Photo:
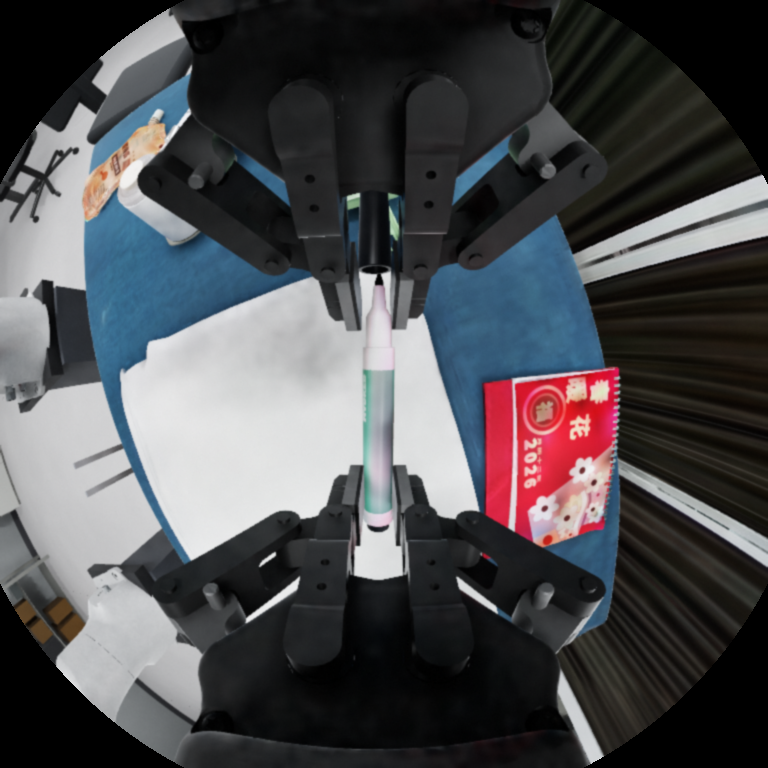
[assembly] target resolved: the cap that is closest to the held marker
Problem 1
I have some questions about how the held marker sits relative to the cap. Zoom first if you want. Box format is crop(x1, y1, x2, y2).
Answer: crop(330, 230, 430, 330)
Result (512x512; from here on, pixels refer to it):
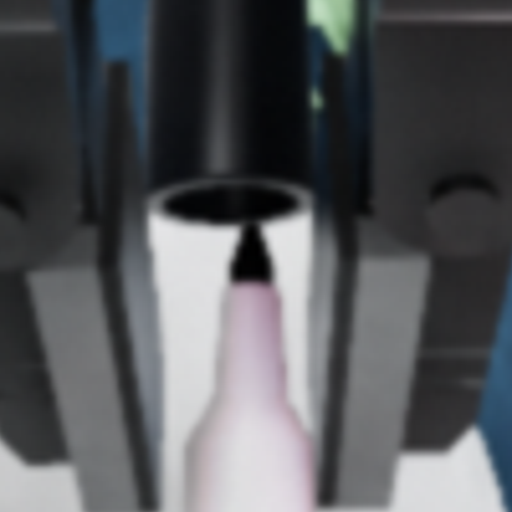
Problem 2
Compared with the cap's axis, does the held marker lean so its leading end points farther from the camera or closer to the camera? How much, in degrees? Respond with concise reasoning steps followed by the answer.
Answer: If it were straight, the held marker would be seen about 74° from end-on
It's seen about 77° from end-on
Its rear end leans 77 - 74 = 3° farther from the camera, so its leading end points closer to the camera
=> 3° closer
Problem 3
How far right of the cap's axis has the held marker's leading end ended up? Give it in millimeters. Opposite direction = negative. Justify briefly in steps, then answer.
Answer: Leading end at x=251, y=224, cap at x=231, y=204
Gap along the axis ≈ 2.0 mm
Pushed straight in, it lands at x=251, y=204
Its miss has a component of 20.3 px right
Scale that way ≈ 11.13 px/mm
Offset = 20.3 / 11.13 = 1.8 mm
=> +1.8
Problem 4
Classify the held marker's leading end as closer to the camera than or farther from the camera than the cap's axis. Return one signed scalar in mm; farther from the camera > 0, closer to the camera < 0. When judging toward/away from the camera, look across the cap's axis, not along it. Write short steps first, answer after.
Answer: Leading end at x=251, y=224, cap at x=231, y=204
Gap along the axis ≈ 2.0 mm
Pushed straight in, it lands at x=251, y=204
Its miss has a component of 0.2 px farther from the camera
Scale that way ≈ 3.16 px/mm
Offset = 0.2 / 3.16 = 0.1 mm
=> +0.1
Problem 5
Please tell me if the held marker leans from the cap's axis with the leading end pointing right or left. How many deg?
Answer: 2° right
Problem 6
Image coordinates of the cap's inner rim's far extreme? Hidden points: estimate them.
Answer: x=231, y=223
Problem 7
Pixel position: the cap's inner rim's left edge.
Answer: x=162, y=206
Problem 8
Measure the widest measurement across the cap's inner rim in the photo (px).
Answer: 138
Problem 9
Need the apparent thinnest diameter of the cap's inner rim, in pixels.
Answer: 39
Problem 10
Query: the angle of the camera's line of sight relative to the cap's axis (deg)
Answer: 73
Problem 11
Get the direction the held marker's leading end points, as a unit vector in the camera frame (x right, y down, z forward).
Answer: [0.01, -0.99, -0.14]
